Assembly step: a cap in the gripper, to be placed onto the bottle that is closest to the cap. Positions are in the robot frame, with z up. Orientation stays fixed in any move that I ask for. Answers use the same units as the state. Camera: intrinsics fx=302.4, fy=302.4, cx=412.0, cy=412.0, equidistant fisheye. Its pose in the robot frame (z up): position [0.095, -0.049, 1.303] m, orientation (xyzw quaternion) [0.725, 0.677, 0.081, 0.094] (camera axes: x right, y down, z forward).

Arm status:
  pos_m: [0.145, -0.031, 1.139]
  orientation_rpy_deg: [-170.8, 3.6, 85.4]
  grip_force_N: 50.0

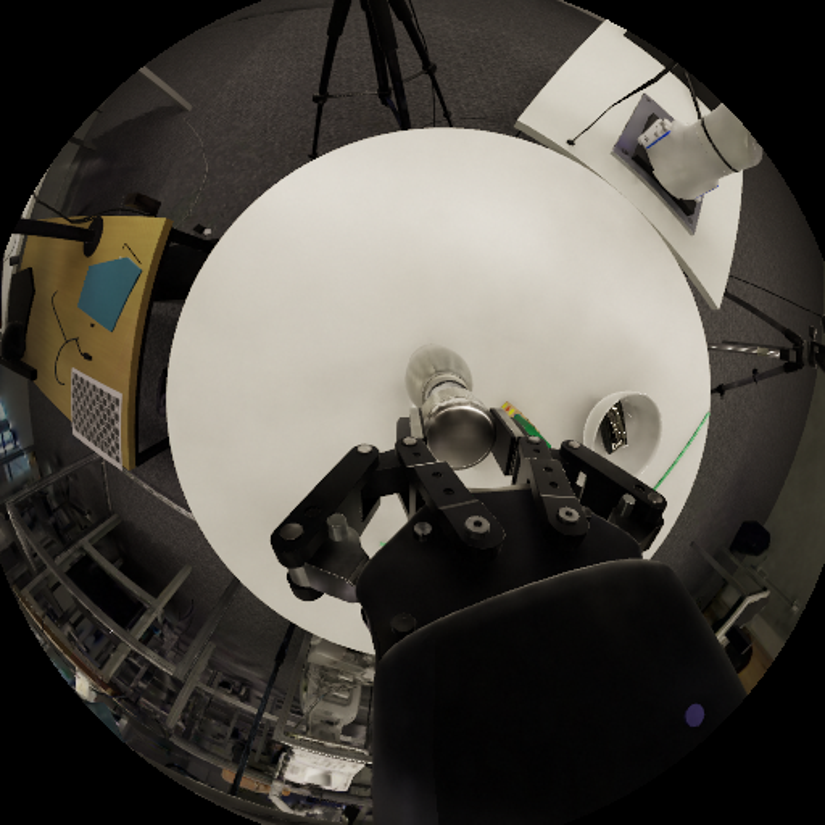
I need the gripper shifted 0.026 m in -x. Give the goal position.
[0.119, -0.031, 1.139]
